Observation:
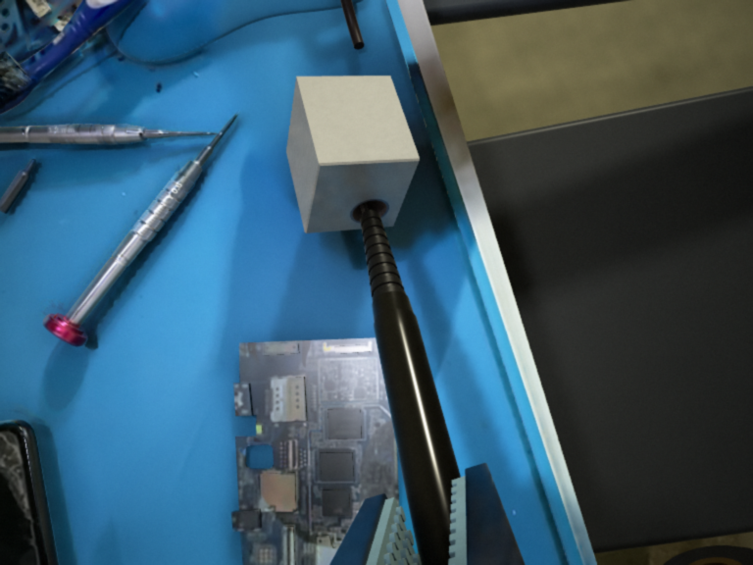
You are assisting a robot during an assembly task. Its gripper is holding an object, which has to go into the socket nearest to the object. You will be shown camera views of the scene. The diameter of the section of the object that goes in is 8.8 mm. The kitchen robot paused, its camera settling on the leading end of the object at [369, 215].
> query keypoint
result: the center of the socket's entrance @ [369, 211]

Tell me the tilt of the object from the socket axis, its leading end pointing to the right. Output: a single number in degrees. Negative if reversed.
2
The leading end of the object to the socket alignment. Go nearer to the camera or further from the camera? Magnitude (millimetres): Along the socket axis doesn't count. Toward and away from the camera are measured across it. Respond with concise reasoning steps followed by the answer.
Leading end at [369, 215], socket at [369, 211]
Gap along the axis ≈ 3.1 mm
Pushed straight in, it lands at [367, 207]
Its miss has a component of 4.6 px nearer to the camera
Scale that way ≈ 1.77 px/mm
Offset = 4.6 / 1.77 = 2.6 mm
Final answer: 2.6 mm further
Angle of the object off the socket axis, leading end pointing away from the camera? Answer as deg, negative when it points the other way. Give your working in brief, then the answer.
If it were straight, the object would be seen about 57° from end-on
It's seen about 44° from end-on
Its back end leans 57 - 44 = 13° nearer to the camera, so its leading end points further from the camera
Final answer: 13
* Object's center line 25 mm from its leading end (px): [383, 274]
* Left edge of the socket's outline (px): [352, 216]
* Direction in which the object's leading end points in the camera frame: [-0.17, -0.75, 0.64]
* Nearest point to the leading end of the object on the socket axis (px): [372, 219]
